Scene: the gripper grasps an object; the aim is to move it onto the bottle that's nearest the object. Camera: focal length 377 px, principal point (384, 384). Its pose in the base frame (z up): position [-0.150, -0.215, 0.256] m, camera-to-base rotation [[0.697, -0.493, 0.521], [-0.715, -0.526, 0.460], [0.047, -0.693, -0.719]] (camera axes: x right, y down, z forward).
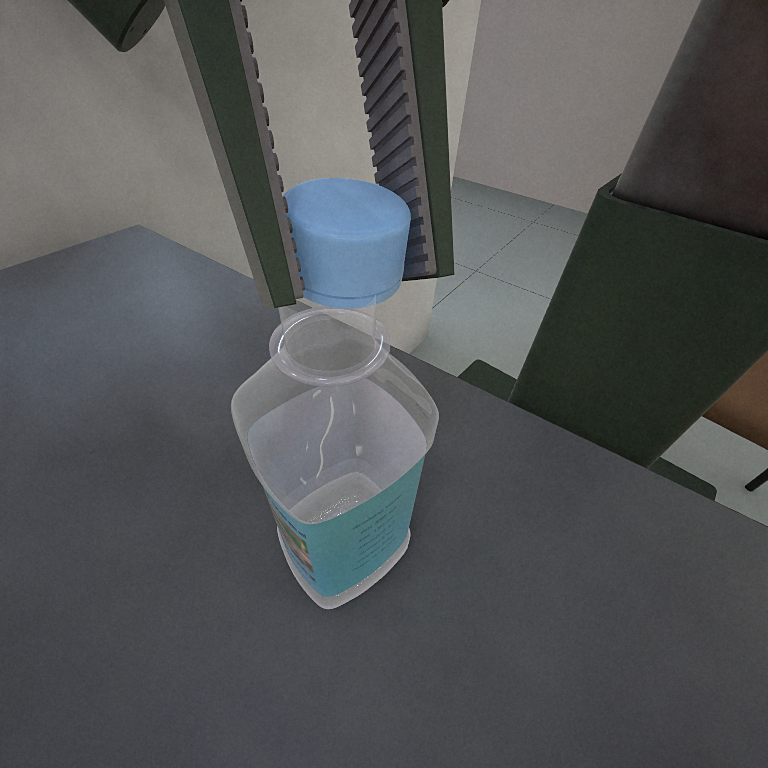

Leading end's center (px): (344, 273)
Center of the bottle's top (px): (330, 339)
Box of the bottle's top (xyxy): [268, 305, 390, 382]
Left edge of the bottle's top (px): (268, 342)
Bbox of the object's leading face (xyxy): [284, 242, 401, 309]
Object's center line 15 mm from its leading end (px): (346, 218)
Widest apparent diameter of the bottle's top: 122 px
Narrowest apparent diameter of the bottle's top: 77 px
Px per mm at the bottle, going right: 3.6
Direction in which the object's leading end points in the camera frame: [-0.11, 0.65, 0.75]
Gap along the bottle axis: 14.7 mm
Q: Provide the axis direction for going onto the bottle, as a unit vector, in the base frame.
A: [0.00, 0.00, -1.00]
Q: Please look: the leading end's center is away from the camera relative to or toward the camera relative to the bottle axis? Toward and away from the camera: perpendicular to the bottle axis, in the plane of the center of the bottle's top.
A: Away
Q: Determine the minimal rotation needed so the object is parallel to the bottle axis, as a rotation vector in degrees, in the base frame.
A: [-5, 0, 0]
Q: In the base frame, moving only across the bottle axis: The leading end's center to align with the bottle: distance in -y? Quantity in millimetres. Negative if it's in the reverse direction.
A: 5.0
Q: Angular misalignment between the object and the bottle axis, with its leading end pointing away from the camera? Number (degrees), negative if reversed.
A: 3
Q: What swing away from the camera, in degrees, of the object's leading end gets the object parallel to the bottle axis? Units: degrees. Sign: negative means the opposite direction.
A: -3
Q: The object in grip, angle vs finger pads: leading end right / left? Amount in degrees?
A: 0 degrees
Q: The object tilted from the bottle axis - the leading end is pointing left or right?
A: Left
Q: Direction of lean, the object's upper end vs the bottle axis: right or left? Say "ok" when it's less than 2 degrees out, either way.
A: Right
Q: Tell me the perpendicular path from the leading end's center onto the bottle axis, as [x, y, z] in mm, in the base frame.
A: [-10.1, -5.0, 0.0]
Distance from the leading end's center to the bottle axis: 11.2 mm
